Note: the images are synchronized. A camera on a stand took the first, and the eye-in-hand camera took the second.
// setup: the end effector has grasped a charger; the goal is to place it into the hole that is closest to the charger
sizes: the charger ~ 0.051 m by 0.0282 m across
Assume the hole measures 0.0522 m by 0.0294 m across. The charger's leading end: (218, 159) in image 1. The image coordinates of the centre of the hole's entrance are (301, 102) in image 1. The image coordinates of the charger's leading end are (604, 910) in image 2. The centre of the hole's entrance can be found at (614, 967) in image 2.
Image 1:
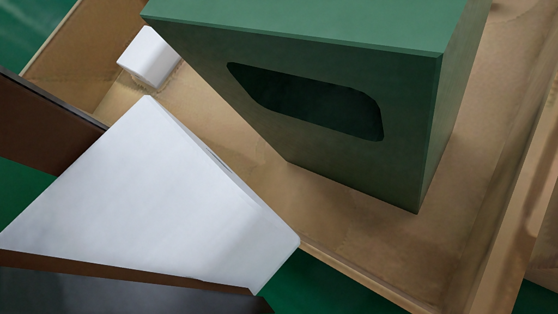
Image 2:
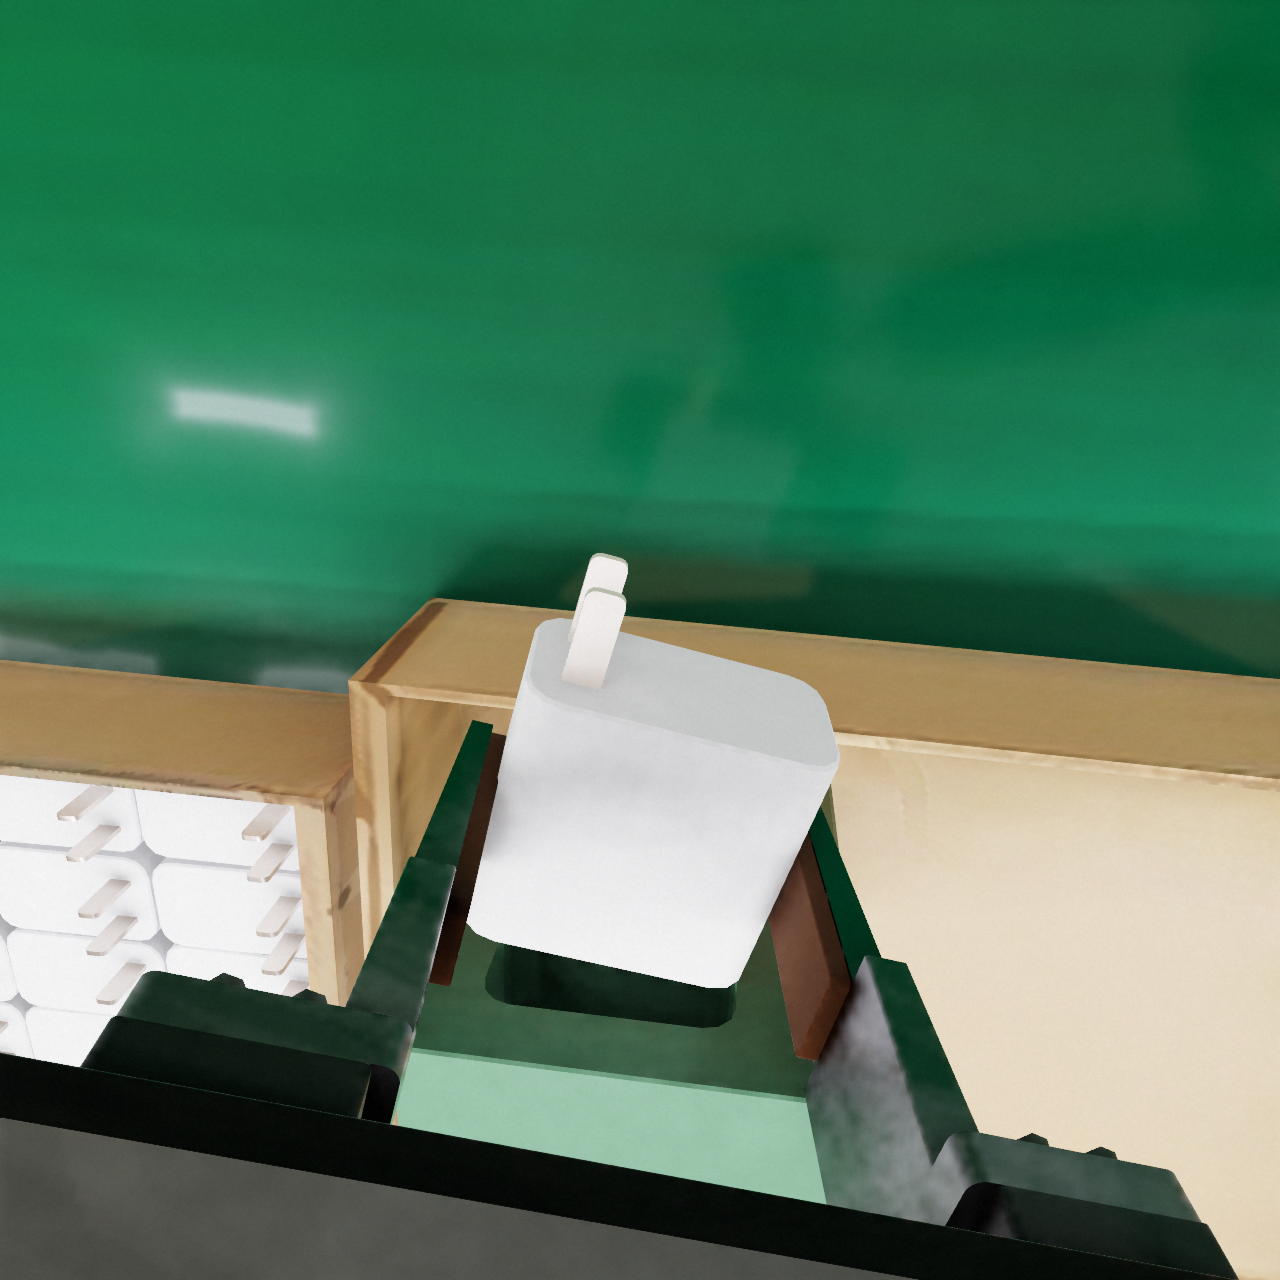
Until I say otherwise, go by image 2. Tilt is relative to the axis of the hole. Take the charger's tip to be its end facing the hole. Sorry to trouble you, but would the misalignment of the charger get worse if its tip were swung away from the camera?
Yes
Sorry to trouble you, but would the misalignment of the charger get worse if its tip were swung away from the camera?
Yes
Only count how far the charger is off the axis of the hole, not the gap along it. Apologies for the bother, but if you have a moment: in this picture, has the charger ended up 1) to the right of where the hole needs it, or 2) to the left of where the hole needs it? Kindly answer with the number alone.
2
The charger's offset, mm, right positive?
-2.4 mm
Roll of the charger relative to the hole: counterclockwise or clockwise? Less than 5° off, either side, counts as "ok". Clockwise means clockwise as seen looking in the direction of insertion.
counterclockwise
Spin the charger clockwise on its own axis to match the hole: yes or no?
yes
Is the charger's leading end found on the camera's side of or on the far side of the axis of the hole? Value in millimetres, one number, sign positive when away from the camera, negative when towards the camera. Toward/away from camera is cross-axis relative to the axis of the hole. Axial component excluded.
-20.2
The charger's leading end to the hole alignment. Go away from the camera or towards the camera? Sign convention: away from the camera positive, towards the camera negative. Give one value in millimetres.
20.2
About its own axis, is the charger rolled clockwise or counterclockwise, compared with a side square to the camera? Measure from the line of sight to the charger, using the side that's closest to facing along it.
counterclockwise
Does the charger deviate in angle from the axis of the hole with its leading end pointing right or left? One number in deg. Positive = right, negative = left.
-13
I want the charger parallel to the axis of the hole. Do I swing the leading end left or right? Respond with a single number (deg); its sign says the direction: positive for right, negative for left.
13
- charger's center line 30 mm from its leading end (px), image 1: (125, 257)
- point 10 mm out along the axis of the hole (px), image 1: (286, 128)
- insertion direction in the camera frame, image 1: [0.46, -0.87, 0.17]
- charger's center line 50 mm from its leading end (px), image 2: (686, 685)
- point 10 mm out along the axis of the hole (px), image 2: (616, 928)
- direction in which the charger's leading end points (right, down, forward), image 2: [-0.28, 0.84, 0.46]
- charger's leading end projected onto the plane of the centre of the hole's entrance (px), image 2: (599, 1036)
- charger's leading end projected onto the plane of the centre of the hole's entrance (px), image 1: (276, 59)
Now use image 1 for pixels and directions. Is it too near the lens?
Yes
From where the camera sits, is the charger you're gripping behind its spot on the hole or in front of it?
In front
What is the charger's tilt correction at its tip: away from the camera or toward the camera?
The tip needs 4° away from the camera.
